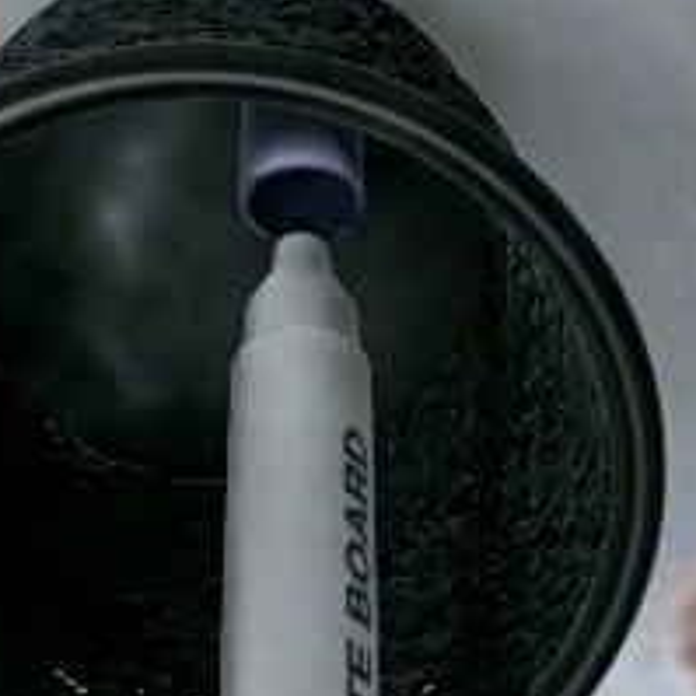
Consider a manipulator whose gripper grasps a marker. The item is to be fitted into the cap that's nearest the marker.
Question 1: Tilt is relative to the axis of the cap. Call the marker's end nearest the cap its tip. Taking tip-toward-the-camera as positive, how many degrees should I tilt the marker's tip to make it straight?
7 degrees

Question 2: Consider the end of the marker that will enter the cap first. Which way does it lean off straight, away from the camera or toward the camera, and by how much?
Away from the camera, 7°

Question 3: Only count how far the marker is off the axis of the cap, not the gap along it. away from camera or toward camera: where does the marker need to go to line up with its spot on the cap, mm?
away from camera, 7.3 mm

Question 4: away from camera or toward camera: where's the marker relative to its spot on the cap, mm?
toward camera, 7.3 mm

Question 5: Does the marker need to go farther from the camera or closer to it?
Farther from the camera, by 7.3 mm.
